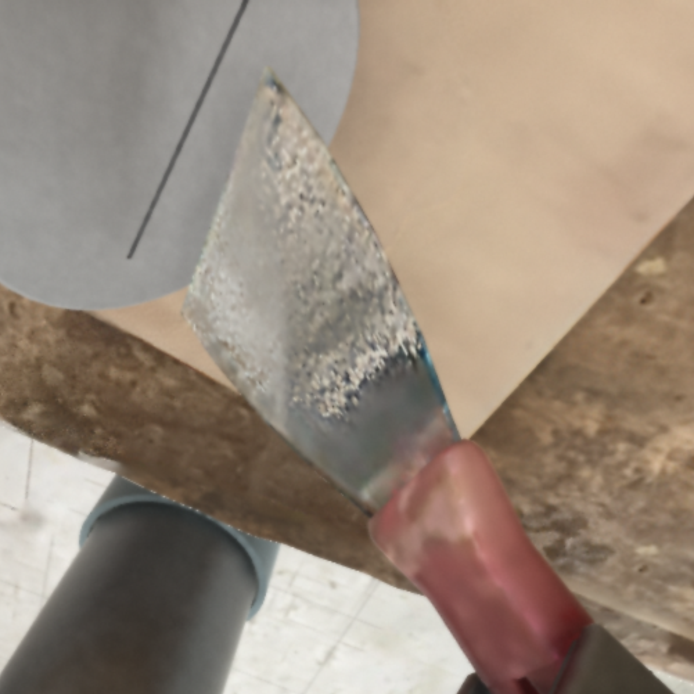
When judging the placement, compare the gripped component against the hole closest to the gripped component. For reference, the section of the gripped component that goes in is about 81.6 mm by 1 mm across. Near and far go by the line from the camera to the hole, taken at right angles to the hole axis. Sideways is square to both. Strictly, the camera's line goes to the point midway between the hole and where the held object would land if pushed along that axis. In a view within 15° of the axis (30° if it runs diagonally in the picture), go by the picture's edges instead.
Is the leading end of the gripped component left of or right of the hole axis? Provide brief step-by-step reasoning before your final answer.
Leading end at (216, 211), hole at (182, 141)
Gap along the axis ≈ 25.0 mm
Pushed straight in, it lands at (165, 154)
Its miss has a component of 21.2 px left
Scale that way ≈ 3.66 px/mm
Offset = 21.2 / 3.66 = 5.8 mm
=> left
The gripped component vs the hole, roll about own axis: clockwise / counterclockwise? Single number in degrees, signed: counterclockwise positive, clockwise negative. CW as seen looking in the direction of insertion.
14
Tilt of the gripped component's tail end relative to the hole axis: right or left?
left
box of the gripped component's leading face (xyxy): [181, 65, 267, 314]
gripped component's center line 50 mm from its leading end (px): (320, 356)
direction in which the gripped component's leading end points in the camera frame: [-0.54, -0.78, 0.32]
